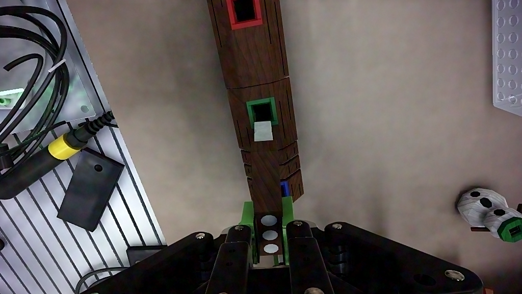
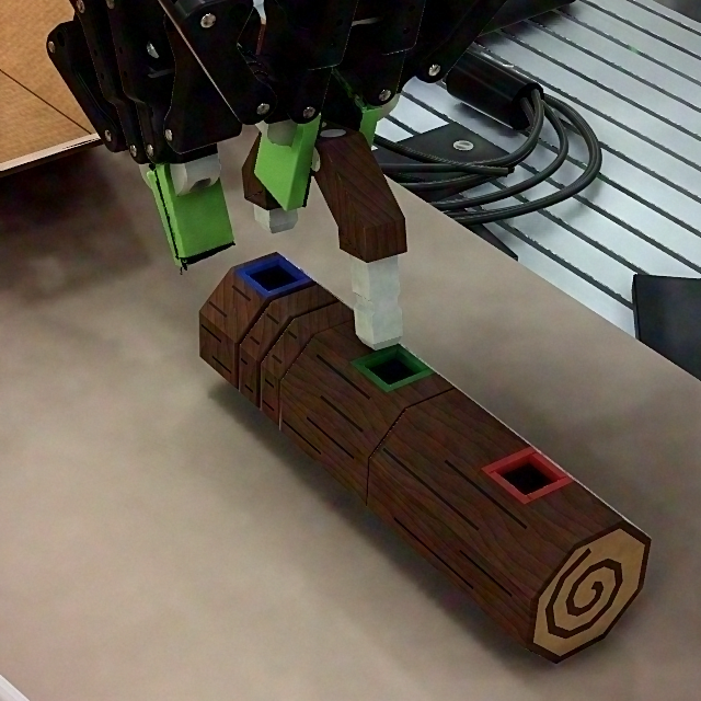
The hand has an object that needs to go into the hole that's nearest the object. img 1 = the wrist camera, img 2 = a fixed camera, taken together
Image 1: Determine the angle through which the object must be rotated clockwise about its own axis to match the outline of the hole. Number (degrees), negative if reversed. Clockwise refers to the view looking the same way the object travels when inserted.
-6
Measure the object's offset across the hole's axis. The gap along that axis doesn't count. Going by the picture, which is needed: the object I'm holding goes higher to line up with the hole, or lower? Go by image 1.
higher
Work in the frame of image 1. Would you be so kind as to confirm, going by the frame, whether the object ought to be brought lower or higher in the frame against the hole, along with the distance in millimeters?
Higher, 9 mm
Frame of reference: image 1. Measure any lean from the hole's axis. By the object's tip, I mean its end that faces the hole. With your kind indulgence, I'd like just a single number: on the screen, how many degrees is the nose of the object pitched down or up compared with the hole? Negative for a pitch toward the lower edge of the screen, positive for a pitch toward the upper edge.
+13°
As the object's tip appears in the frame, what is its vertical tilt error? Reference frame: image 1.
Tip tilted up
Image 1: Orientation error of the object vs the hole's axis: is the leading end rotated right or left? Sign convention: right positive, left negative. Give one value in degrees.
0
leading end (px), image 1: (262, 126)
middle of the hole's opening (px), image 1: (262, 113)
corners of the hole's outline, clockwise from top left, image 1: (251, 105), (270, 102), (273, 120), (254, 123)
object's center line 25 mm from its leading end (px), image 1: (263, 144)
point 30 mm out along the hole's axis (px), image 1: (263, 123)
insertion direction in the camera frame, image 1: [-0.02, -0.35, 0.94]
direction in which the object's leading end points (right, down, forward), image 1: [-0.02, -0.55, 0.83]
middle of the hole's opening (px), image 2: (392, 367)
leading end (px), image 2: (380, 343)
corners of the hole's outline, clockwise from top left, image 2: (363, 363), (396, 350), (421, 370), (388, 384)
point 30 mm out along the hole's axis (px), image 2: (396, 292)
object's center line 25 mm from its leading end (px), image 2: (375, 275)
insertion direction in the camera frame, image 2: [-0.03, 0.82, 0.57]
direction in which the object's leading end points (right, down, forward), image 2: [0.07, 0.92, 0.40]
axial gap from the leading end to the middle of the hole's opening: 4 mm
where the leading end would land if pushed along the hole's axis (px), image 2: (379, 353)
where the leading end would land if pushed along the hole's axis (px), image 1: (262, 125)
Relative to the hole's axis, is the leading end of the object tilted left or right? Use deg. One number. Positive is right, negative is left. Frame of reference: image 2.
7
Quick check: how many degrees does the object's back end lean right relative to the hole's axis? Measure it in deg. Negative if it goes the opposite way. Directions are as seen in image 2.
-7
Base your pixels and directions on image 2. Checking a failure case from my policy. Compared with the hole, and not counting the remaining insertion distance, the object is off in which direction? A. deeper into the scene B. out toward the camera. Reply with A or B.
A
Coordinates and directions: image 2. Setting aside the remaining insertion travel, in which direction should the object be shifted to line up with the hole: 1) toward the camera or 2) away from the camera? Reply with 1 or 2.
1
